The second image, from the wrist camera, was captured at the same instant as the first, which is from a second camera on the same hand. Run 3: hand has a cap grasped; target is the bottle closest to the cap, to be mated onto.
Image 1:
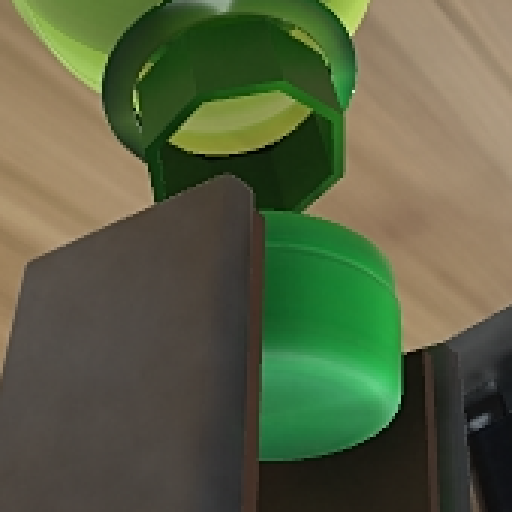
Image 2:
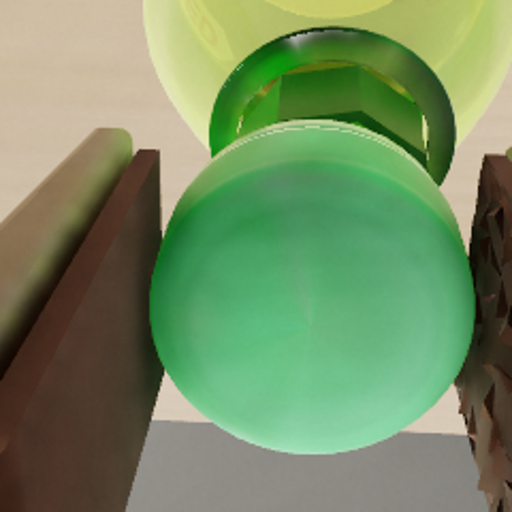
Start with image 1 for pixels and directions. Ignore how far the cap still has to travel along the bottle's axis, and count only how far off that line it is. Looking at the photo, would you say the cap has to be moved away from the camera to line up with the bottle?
No

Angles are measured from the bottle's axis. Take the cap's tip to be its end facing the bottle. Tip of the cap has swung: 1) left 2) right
2

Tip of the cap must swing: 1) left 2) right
1

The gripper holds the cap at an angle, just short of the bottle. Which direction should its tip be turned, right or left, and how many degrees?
Left, 11 degrees

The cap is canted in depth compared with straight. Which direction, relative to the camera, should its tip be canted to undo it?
Away from the camera

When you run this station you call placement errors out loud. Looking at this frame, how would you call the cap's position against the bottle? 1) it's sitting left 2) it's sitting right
1

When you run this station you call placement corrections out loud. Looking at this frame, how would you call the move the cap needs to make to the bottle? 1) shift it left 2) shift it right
2

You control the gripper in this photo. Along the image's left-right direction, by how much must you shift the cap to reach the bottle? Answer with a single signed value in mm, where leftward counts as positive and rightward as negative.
-2 mm
